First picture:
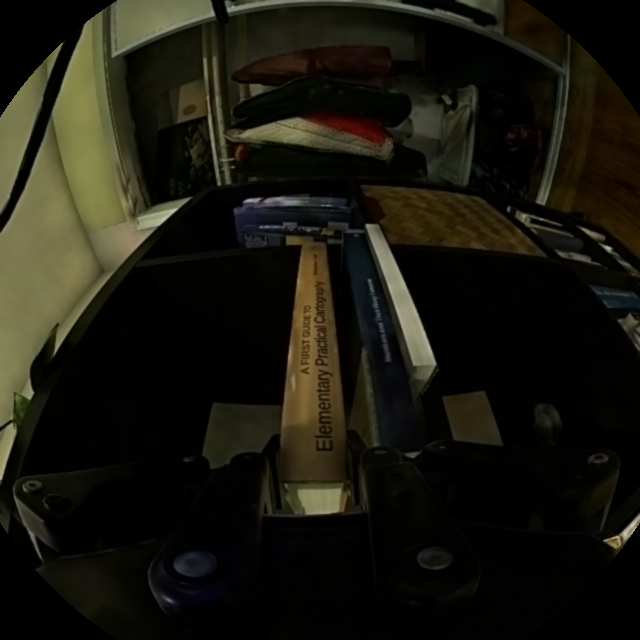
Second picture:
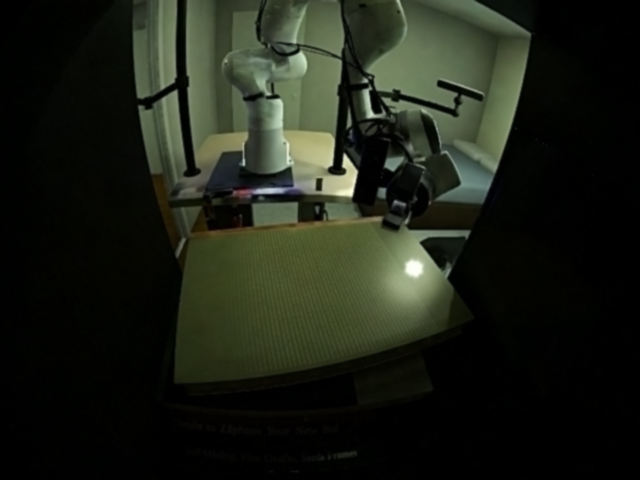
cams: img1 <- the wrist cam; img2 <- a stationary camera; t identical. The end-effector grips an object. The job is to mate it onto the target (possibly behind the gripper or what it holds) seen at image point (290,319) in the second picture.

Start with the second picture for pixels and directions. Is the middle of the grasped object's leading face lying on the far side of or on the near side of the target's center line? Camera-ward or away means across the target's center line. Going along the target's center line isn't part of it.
far side
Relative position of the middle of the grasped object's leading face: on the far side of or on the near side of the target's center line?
far side
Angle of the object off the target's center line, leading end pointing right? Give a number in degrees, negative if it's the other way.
-1
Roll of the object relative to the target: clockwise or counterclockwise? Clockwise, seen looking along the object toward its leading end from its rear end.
counterclockwise
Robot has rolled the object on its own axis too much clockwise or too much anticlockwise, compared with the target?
anticlockwise
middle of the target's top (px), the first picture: (347, 364)
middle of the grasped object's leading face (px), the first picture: (333, 378)
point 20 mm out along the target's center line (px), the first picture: (327, 365)
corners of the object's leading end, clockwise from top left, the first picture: (326, 242), (350, 479), (338, 534), (328, 353)
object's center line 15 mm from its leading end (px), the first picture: (316, 379)
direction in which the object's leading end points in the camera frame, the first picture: [1.00, -0.04, -0.01]
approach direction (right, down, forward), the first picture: [1.00, -0.02, -0.01]
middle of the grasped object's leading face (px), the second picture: (317, 294)
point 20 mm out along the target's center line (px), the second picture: (290, 306)
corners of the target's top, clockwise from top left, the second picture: (194, 256), (383, 254), (434, 390), (154, 400)
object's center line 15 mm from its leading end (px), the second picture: (319, 284)
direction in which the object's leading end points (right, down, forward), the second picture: [-0.09, 0.77, 0.63]
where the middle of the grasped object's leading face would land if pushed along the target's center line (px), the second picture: (316, 304)
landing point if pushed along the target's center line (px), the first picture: (351, 378)
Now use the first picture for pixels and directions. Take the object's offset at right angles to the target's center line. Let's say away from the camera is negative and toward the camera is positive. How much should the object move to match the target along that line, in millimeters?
-28.3 mm
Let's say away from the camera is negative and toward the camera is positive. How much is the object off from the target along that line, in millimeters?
+28.3 mm
